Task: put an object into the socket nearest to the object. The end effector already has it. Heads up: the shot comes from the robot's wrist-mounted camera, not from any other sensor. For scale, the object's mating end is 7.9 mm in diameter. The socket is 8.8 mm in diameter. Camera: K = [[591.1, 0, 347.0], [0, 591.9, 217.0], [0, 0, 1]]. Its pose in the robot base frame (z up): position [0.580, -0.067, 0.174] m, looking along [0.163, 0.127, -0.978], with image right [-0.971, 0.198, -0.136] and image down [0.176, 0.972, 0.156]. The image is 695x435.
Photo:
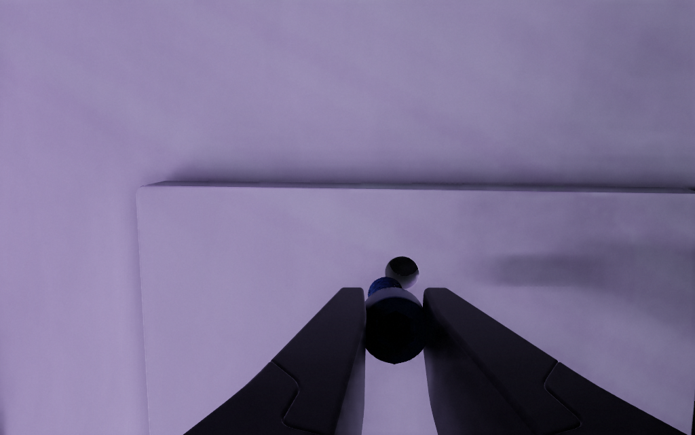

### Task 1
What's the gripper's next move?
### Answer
Swing the object's rear end 8 deg left and 3 deg down in the image, pivoting on its leading end. Shift the object 2.6 mm right and 1.6 mm down in the image. Then guide it straight in.

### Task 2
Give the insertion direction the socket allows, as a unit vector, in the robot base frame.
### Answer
[0.00, 0.00, -1.00]

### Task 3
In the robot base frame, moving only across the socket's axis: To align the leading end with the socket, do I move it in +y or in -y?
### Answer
+y

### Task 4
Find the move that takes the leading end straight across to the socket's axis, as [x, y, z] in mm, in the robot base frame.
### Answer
[-2.2, 2.1, 0.0]

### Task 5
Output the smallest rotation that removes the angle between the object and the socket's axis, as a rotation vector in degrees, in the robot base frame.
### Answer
[-1, 8, 0]

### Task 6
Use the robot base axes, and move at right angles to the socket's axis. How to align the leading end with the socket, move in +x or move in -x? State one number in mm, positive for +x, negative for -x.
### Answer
-2.2
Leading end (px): [385, 293]
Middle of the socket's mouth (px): [402, 272]
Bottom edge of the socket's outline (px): [401, 288]
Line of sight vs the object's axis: 14 deg
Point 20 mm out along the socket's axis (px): [398, 294]

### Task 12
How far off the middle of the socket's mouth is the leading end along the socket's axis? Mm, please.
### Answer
Hard to tell when looking along the axis: about 21 to 38 mm. A side view would help.
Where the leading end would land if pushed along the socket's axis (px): [392, 266]
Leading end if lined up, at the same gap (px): [396, 301]
